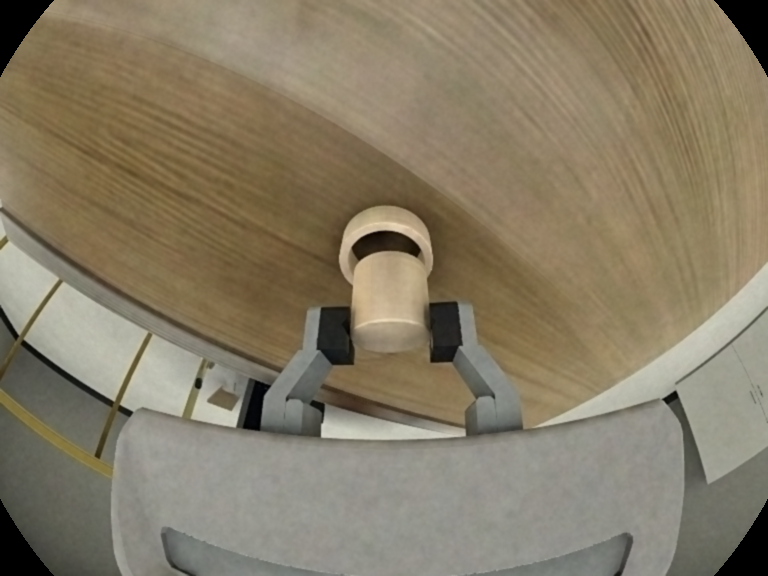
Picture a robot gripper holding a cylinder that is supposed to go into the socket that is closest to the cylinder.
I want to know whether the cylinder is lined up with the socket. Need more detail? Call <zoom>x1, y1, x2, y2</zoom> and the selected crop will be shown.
<zoom>290, 160, 500, 370</zoom>
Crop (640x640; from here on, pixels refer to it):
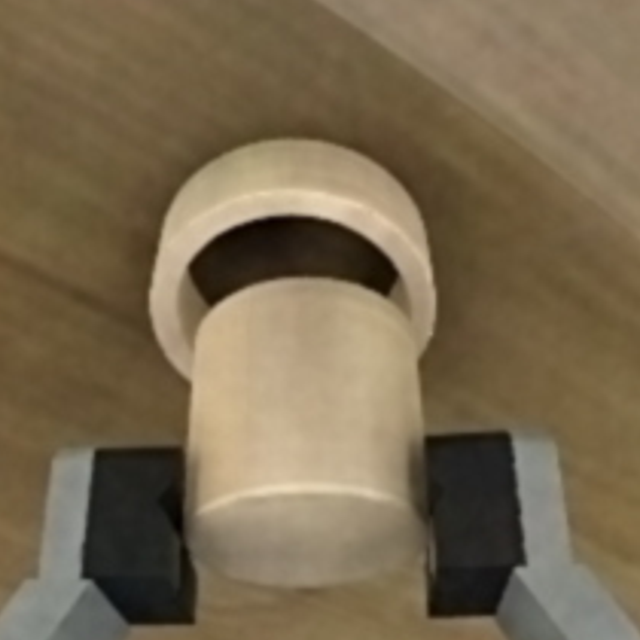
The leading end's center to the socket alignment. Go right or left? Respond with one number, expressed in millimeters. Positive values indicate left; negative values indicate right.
1.9
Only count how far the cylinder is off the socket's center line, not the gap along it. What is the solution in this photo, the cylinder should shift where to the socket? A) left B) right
A
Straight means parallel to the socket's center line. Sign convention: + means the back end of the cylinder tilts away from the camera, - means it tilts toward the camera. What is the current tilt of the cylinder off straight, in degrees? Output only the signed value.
+13
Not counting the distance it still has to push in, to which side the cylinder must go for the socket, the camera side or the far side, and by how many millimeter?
To the far side, 0.8 mm.
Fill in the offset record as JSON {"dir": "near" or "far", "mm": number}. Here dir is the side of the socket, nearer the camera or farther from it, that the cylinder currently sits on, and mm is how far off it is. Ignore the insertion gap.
{"dir": "near", "mm": 0.8}
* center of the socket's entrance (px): (292, 314)
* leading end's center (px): (305, 344)
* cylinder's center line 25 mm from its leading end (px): (306, 515)
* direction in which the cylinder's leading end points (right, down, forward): [0.00, -0.84, 0.54]
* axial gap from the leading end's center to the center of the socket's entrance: 7.2 mm
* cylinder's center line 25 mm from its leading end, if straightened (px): (303, 488)
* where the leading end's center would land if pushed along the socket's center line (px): (305, 310)
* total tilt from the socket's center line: 13°
